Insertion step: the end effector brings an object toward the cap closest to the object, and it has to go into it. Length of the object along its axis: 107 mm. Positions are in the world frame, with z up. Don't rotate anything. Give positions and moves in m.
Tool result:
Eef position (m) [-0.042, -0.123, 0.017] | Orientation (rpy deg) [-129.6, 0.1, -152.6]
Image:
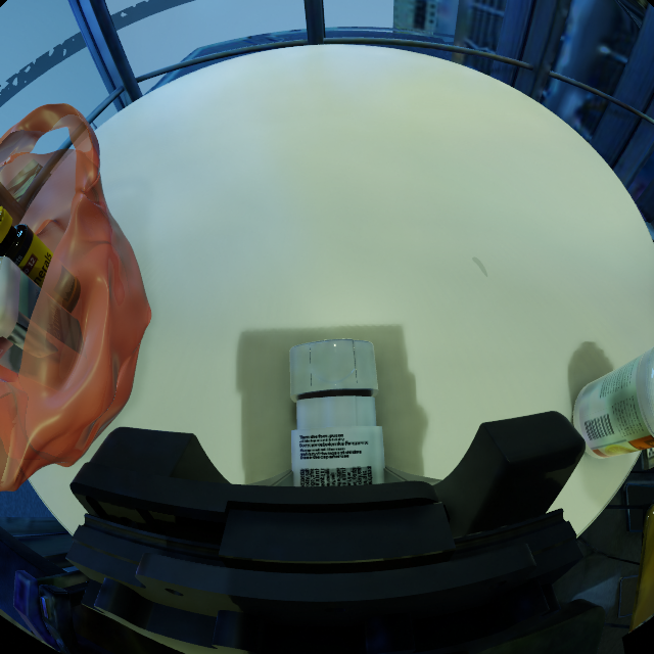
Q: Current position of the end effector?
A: [-0.042, -0.123, 0.017]
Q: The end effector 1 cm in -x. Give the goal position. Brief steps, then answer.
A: Now at [-0.042, -0.123, 0.017]
Move by [-0.010, 0.000, 0.000]
x: -0.042 - 0.010 = -0.052
y: -0.123 + 0.000 = -0.123
z: 0.017 + 0.000 = 0.017
So: [-0.052, -0.123, 0.017]
